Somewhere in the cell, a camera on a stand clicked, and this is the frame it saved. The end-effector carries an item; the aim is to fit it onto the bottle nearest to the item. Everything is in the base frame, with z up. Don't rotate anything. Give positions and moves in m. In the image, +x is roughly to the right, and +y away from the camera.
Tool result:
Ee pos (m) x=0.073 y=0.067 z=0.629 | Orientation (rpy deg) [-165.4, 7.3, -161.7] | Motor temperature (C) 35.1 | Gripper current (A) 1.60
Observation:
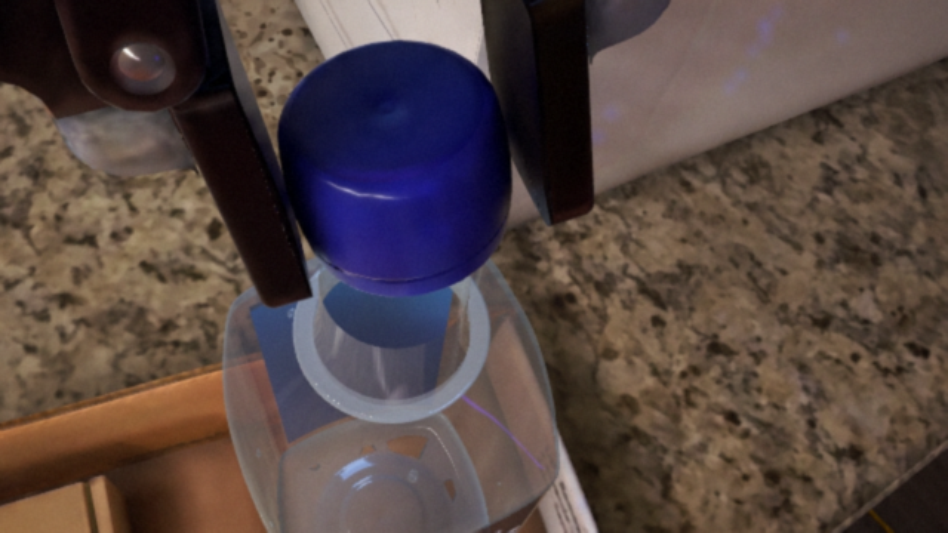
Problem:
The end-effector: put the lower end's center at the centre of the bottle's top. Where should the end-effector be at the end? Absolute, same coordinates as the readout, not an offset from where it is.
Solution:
x=0.071 y=0.060 z=0.622

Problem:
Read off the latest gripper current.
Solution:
1.60 A

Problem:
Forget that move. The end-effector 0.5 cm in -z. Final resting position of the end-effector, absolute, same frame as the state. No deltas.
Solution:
x=0.073 y=0.067 z=0.624
